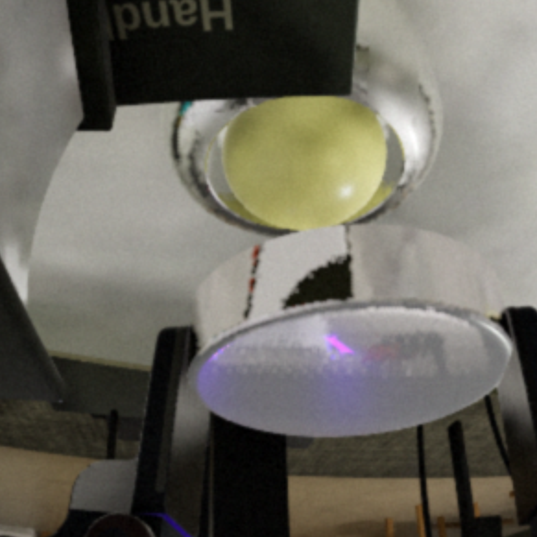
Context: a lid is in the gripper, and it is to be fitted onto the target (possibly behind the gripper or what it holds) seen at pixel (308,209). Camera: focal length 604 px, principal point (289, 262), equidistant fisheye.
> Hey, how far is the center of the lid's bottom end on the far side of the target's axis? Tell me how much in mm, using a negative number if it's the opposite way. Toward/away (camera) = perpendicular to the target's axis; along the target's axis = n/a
-2.7
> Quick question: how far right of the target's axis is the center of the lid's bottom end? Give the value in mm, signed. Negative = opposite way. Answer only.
6.4
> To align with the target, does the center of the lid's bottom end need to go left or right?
left
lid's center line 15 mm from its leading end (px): (352, 387)
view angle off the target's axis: 51°
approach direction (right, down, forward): [-0.04, -0.82, 0.57]
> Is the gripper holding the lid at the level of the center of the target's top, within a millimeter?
no
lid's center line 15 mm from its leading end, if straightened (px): (353, 387)
